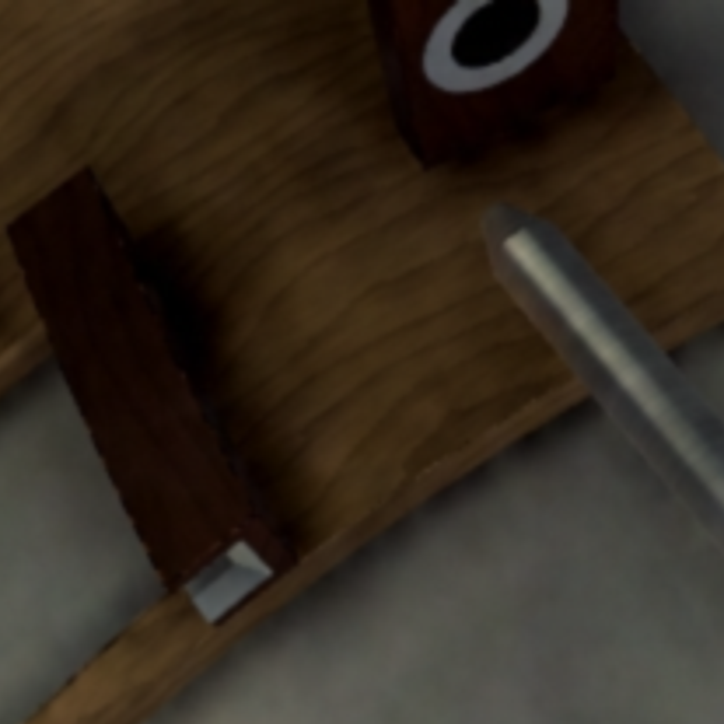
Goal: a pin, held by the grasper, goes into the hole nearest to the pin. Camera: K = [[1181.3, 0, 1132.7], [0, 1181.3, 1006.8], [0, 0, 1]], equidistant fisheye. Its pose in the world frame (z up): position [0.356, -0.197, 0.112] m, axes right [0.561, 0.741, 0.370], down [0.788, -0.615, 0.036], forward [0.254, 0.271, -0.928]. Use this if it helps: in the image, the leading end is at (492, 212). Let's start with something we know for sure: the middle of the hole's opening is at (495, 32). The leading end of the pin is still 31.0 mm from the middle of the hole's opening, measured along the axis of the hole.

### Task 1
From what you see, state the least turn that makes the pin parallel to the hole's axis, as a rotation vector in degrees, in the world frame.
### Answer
[0, 2, -4]
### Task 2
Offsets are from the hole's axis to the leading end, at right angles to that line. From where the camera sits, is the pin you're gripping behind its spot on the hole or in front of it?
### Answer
In front
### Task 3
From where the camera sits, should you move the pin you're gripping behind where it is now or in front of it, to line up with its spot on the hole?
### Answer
Behind
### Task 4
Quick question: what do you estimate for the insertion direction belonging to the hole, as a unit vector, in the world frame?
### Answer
[-1.00, 0.00, 0.01]
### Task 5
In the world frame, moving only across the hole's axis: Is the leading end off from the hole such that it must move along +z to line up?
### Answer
No
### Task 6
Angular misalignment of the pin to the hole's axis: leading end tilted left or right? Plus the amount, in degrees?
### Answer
4° left
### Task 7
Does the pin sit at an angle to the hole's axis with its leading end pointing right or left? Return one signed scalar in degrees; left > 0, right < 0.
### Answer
+4
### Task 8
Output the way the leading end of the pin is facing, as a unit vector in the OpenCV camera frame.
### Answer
[-0.62, -0.74, -0.26]
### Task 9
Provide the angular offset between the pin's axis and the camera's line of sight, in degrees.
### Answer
55
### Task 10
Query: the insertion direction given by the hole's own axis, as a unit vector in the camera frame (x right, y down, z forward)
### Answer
[-0.56, -0.79, -0.26]
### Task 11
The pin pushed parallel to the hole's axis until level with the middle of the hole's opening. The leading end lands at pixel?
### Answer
(395, 68)
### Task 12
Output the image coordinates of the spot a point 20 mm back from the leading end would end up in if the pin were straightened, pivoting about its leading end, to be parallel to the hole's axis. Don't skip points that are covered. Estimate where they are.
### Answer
(568, 323)
